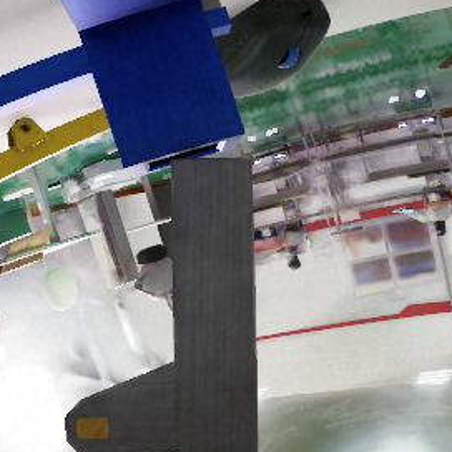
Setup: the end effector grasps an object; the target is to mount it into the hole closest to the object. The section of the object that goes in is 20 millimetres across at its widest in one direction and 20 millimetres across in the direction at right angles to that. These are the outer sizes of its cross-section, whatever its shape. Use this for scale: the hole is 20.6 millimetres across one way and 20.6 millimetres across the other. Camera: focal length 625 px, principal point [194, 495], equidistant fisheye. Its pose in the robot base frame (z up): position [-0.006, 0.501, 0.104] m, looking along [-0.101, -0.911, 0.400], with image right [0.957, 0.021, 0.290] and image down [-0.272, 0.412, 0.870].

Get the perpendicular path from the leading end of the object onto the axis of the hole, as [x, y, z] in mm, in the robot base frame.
[-4.9, -10.0, 0.0]

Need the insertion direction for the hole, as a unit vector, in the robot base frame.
[0.00, 0.00, -1.00]

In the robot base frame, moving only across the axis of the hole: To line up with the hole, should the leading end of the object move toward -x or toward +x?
-x

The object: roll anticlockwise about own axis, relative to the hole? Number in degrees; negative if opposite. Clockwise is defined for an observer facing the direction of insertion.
-2

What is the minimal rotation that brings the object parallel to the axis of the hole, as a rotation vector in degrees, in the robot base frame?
[14, 16, 0]

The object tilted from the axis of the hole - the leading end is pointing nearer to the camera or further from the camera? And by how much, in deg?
15 degrees further

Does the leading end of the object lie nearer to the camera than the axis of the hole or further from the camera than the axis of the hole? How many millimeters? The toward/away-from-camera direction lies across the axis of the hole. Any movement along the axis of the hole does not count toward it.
Hard to tell from this view: probably between 15.0 mm nearer and 3.0 mm further. A closer look or another angle would help.

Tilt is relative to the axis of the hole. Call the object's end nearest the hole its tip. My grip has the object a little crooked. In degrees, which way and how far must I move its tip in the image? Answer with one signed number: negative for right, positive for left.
15°

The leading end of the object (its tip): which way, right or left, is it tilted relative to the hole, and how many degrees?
Right, 15°
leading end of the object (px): [209, 169]
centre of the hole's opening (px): [184, 156]
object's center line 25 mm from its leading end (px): [211, 260]
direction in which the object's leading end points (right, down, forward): [-0.02, -0.98, -0.18]
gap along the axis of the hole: 6.4 mm
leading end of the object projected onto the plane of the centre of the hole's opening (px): [202, 147]
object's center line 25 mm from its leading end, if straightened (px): [236, 258]
